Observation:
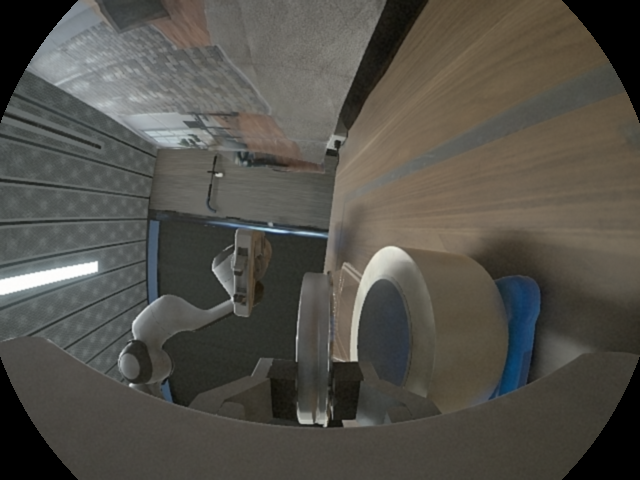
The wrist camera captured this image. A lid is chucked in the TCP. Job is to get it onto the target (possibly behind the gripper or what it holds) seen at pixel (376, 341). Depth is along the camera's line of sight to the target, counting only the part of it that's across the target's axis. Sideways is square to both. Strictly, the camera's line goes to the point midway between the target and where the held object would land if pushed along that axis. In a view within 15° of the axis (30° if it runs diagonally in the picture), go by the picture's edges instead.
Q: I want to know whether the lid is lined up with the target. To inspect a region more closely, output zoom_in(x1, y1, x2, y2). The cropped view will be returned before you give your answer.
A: zoom_in(210, 130, 560, 480)
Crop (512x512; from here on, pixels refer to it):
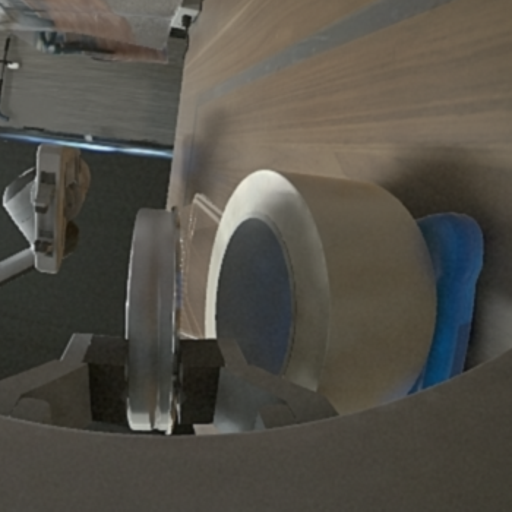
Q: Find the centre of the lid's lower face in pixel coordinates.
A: (172, 320)
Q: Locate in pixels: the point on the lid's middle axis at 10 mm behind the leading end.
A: (145, 319)
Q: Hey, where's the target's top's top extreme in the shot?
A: (241, 179)
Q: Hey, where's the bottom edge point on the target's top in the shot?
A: (237, 441)
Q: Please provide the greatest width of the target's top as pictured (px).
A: 281 px
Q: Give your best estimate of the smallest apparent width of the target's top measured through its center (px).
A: 121 px
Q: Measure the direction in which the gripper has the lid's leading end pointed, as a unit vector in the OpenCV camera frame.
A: [1.00, 0.04, 0.01]
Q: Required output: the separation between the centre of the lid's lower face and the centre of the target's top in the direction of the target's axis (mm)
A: 30.7 mm
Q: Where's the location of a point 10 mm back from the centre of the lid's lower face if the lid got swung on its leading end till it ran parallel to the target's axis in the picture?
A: (146, 318)
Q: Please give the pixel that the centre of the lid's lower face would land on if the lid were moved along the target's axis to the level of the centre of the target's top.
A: (249, 320)
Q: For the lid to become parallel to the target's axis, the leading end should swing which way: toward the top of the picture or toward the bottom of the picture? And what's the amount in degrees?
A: down, 1°
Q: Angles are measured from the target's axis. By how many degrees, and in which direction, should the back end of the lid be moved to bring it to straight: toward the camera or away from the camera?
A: 8°, toward the camera
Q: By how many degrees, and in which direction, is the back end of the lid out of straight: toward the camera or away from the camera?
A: 8°, away from the camera
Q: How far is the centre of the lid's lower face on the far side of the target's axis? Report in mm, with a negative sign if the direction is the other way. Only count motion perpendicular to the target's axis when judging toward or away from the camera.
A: -6.0
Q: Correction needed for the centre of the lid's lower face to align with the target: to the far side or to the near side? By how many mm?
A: far side, 6.0 mm
